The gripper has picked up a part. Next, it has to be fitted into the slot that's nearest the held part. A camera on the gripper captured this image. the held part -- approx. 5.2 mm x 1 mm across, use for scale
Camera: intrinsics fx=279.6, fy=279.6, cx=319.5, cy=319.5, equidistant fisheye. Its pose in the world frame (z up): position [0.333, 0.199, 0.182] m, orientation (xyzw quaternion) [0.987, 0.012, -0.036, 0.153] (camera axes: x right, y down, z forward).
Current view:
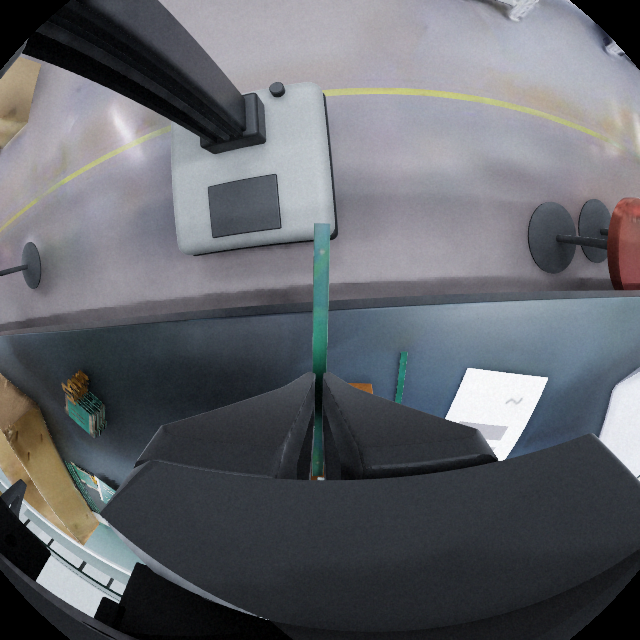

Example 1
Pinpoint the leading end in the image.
(317, 475)
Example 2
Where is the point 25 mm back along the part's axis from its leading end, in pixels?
(318, 437)
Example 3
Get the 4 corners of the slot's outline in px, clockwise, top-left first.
(317, 477), (330, 478), (330, 480), (317, 479)
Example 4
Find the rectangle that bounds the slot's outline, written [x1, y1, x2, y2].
[317, 477, 330, 480]
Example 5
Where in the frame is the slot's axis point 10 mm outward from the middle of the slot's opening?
(324, 465)
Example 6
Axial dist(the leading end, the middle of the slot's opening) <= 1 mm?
Yes
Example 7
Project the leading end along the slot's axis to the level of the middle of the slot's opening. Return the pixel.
(317, 475)
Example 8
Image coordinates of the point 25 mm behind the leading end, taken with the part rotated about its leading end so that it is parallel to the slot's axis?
(318, 437)
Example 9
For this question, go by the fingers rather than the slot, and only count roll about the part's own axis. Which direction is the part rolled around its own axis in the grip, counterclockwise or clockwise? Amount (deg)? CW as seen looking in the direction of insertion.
Can't tell exactly from this view: somewhere between 17.0 deg clockwise and 13.0 deg counterclockwise. A closer look or another angle would help.
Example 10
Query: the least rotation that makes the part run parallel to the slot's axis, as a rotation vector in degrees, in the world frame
[0, 0, 0]
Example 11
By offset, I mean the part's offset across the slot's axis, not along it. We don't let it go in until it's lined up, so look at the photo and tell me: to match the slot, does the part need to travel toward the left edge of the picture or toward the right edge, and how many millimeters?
Toward the right edge, 3.1 mm
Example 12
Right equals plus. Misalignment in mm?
-3.1 mm
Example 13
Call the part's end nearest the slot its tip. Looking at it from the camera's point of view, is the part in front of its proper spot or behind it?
behind
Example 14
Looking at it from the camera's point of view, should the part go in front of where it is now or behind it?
front
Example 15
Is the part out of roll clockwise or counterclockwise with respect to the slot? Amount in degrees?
Hard to tell from this view: somewhere between 4.0 deg clockwise and 25.0 deg counterclockwise. A closer look or another angle would help.
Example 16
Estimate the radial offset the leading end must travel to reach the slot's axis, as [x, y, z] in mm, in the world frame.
[3.2, 0.0, 1.8]
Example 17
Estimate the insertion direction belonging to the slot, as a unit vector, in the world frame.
[0.00, -1.00, 0.00]
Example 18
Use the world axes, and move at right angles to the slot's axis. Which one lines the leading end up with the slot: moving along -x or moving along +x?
+x
